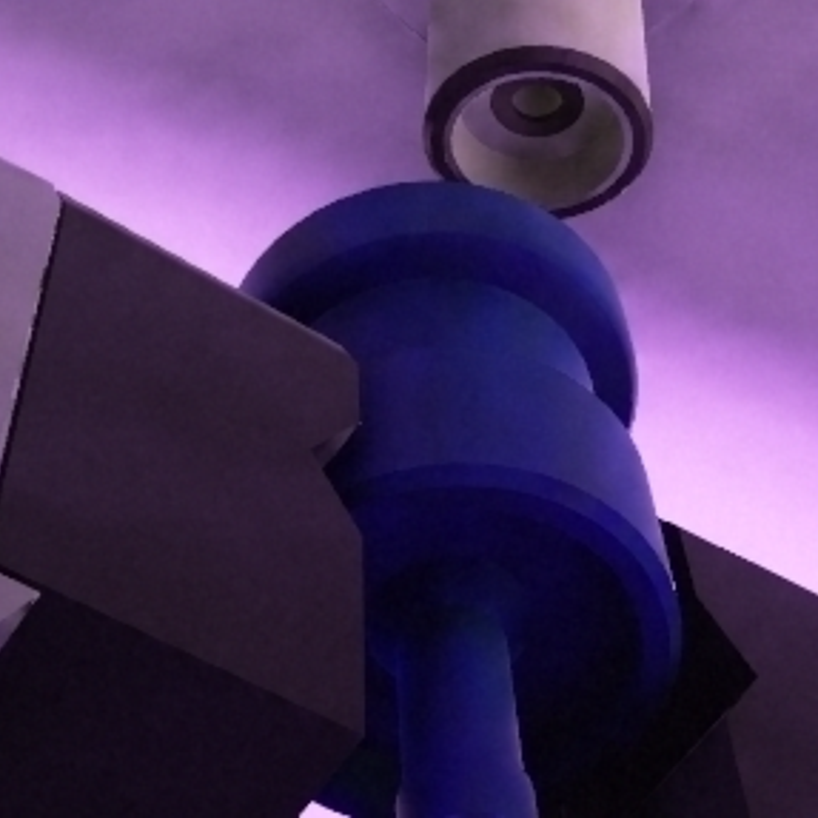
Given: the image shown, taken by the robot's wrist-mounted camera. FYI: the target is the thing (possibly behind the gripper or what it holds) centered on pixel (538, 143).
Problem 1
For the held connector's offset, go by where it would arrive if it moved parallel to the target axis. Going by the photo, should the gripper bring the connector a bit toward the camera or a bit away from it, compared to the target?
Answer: A bit toward the camera, 2.4 mm.

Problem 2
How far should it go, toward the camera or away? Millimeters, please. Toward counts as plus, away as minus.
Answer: +2.4 mm

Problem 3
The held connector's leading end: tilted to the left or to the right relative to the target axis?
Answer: Left

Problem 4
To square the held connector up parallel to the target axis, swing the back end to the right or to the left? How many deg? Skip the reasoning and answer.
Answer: Left, 5°

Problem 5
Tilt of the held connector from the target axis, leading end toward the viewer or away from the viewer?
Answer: Away

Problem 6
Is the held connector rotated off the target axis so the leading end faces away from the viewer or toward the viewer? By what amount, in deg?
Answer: Away, 14°
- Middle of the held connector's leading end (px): (424, 351)
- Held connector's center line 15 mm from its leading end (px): (453, 671)
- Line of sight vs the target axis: 43°
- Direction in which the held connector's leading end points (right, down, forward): [-0.07, -0.37, 0.93]

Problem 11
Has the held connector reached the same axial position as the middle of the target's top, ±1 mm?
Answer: No
